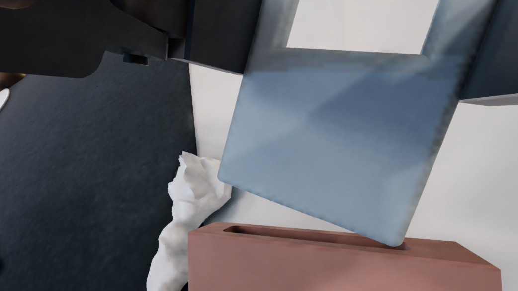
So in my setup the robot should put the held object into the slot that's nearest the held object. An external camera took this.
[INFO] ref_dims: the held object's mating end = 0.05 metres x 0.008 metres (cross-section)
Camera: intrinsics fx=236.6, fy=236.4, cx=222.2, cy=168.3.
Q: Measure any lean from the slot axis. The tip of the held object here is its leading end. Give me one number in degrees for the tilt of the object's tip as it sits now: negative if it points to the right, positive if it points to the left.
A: +18°
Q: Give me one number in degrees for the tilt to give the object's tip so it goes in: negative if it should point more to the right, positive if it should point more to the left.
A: -18°
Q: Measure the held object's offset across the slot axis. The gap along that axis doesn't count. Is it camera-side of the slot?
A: Yes.
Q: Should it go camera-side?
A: No.
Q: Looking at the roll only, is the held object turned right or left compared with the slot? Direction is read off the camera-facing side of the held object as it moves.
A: left
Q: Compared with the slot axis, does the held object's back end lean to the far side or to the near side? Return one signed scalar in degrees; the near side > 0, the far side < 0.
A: 5
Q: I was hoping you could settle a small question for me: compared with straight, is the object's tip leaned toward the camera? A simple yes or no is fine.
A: No
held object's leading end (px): (293, 207)
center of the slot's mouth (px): (302, 235)
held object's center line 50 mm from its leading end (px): (352, 21)
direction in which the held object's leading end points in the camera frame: [-0.25, 0.96, 0.15]
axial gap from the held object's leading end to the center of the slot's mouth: 9.9 mm
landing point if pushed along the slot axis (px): (294, 242)
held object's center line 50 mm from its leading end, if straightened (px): (288, 33)
